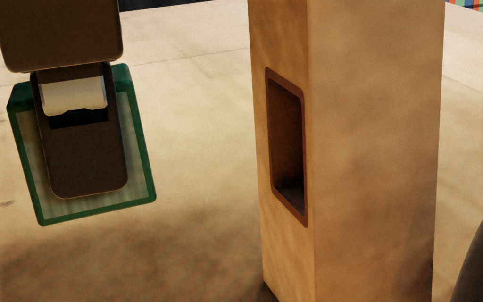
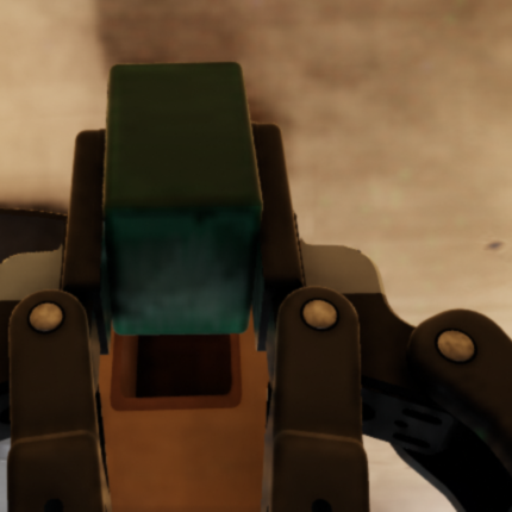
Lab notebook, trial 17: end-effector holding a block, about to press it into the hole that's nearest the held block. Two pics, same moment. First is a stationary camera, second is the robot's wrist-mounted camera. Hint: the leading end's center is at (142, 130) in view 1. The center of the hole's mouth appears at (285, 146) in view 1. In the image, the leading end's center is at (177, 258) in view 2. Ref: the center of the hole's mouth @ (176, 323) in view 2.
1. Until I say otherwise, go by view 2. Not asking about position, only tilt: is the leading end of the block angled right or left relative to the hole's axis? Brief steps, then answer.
Leading end at (177, 258)
30 mm back along its center line: (178, 150)
If it were straight, that would be at (156, 160)
The difference has a component of 24.2 px right
At about 5.6 px/mm, that's 24.2 / 5.6 = 4.3 mm
Its back end leans asin(4.3 / 30) = 8° that way, so its leading end points left
=> Left
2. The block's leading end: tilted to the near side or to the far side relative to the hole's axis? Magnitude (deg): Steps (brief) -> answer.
Leading end at (177, 258)
30 mm back along its center line: (178, 150)
If it were straight, that would be at (156, 160)
The difference has a component of 5.8 px to the far side
At about 4.09 px/mm, that's 5.8 / 4.09 = 1.4 mm
Its back end leans asin(1.4 / 30) = 3° that way, so its leading end points to the near side
=> 3 degrees to the near side
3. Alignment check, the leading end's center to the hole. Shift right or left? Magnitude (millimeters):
3.6 mm left
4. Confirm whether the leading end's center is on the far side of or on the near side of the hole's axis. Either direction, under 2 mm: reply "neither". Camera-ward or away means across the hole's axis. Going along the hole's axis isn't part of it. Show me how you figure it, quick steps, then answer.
View 2: leading end at (177, 258), hole at (176, 323)
View 1: leading end at (142, 130), hole at (285, 146)
Let g be the gap along the axis, d the offset away from view 2's camera, and s the offset to the right in view 2
s ≈ 3.6 mm
In view 2 it looks 12.7 mm out along the axis: 0.53 g + 0.85 d - 0.01 s = 12.7
In view 1 it looks 42.5 mm out along the axis: 0.94 g + 0.08 d + 0.34 s = 42.5
Solving: g = 45.0 mm, d = -13.1 mm
=> Near side
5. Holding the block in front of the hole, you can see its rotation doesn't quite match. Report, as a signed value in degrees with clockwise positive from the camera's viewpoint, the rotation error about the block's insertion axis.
-3 degrees
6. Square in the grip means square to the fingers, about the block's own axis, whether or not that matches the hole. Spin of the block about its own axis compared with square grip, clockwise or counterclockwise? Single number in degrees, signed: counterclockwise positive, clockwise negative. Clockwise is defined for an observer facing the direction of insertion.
1
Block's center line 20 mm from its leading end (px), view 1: (77, 143)
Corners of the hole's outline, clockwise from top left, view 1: (267, 76), (301, 99), (305, 218), (272, 185)
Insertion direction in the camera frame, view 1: [0.94, -0.18, 0.29]
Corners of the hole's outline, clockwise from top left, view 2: (127, 261), (227, 255), (232, 394), (119, 398)
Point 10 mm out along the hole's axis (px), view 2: (170, 302)
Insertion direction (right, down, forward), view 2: [0.17, 0.66, 0.73]
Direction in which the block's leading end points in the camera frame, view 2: [0.03, 0.72, 0.70]
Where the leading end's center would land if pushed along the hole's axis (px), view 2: (200, 364)
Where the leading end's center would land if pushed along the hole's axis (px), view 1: (277, 106)
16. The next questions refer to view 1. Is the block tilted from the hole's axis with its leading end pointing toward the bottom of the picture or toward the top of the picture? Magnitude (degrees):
1 degree up
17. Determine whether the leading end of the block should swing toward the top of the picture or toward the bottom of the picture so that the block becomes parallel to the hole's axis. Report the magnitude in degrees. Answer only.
1 degree down
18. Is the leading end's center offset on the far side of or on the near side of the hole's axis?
Far side
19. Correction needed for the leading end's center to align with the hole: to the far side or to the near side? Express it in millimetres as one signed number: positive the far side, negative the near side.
-1.1
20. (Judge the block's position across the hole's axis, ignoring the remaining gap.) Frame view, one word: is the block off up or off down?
up
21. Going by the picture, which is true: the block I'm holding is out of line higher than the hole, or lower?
higher
